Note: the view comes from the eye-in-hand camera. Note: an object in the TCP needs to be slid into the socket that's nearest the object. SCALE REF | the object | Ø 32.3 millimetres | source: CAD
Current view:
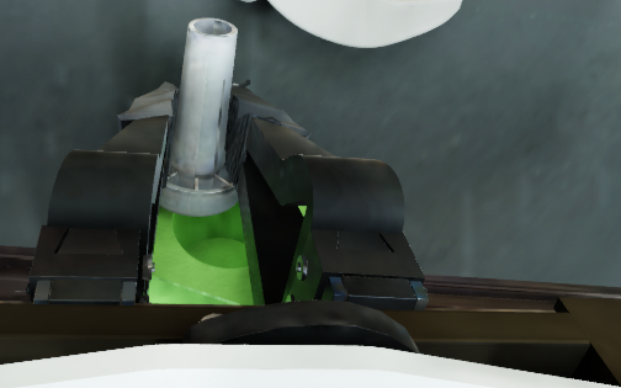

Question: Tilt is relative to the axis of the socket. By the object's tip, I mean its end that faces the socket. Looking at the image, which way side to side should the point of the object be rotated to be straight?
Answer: Right
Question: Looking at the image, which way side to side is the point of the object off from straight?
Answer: Left
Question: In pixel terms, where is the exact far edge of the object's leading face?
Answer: (196, 157)
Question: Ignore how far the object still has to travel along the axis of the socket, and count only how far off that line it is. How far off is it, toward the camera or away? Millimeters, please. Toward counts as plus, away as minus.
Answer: -10 mm
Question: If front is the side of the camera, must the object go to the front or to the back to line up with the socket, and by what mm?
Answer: To the front, 10 mm.
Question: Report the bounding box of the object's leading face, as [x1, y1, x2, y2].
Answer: [143, 157, 242, 219]
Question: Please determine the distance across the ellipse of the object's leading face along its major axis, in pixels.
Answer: 99
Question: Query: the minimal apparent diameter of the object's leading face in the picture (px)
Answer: 61
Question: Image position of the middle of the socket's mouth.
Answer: (227, 220)
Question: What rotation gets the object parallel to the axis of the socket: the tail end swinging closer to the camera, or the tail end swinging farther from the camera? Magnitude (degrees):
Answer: 12° closer
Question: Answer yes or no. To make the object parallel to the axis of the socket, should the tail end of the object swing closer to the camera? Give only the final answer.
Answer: yes
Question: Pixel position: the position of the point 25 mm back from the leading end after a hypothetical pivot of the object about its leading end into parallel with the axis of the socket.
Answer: (195, 130)
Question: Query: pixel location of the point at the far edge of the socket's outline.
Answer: (229, 178)
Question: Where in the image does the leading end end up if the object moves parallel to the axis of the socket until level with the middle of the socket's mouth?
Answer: (193, 192)
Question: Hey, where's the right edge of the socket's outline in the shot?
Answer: (282, 224)
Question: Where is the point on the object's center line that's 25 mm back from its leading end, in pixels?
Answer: (201, 120)
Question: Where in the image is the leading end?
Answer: (193, 186)
